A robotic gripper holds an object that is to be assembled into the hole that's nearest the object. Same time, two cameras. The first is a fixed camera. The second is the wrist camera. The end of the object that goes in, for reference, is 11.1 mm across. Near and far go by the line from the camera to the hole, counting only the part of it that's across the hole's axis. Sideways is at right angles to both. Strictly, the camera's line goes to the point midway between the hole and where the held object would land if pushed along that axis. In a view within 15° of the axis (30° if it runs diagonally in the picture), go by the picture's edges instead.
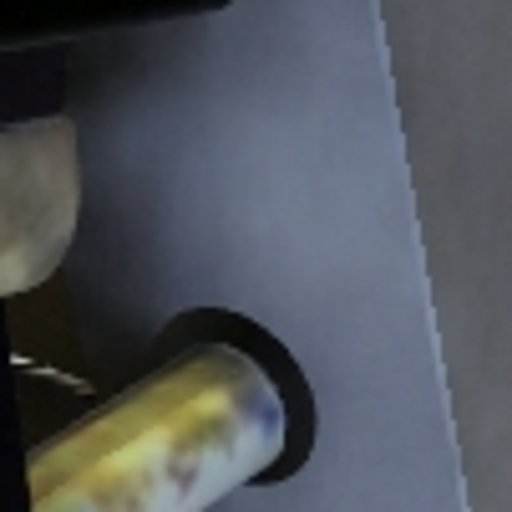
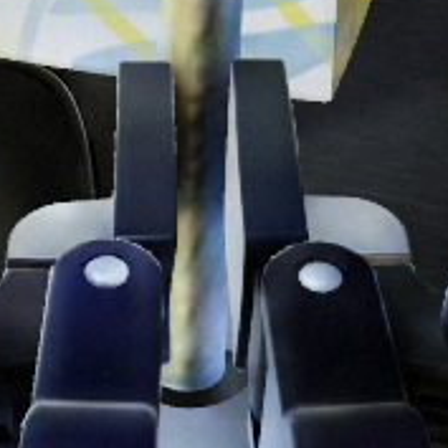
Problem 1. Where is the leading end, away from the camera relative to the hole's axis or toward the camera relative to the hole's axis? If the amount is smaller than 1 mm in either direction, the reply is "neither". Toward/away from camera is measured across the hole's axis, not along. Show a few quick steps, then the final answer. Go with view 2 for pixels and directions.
View 2: leading end at (186, 374), hole at (198, 377)
View 1: leading end at (239, 399), hole at (231, 397)
Let g be the gap along the axis, d the offset away from view 2's camera, and s the offset to the right in view 2
s ≈ -1.7 mm
In view 2 it looks 0.7 mm out along the axis: 0.82 g + 0.58 d = 0.7
In view 1 it looks 0.6 mm across the axis (down is positive): 0.88 d - 0.47 s = 0.6
Solving: g = 1.0 mm, d = -0.2 mm
Answer: neither
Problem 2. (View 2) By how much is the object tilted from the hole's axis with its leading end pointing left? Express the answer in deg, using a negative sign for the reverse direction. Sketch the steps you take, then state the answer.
Leading end at (186, 374)
50 mm back along its center line: (198, 71)
If it were straight, that would be at (134, 73)
The difference has a component of 62.8 px right
At about 7.45 px/mm, that's 62.8 / 7.45 = 8.4 mm
Its back end leans asin(8.4 / 50) = 10° that way, so its leading end points left
Answer: 10
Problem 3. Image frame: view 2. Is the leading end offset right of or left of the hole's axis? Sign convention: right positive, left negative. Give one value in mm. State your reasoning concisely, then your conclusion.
Leading end at (186, 374), hole at (198, 377)
Gap along the axis ≈ 1.1 mm
Pushed straight in, it lands at (187, 379)
Its miss has a component of 11.1 px left
Scale that way ≈ 6.71 px/mm
Offset = 11.1 / 6.71 = 1.7 mm
Answer: -1.7
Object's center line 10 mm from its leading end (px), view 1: (155, 455)
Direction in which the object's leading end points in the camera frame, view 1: [0.69, -0.45, 0.57]
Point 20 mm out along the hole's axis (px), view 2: (179, 266)
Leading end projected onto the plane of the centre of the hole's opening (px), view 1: (246, 393)
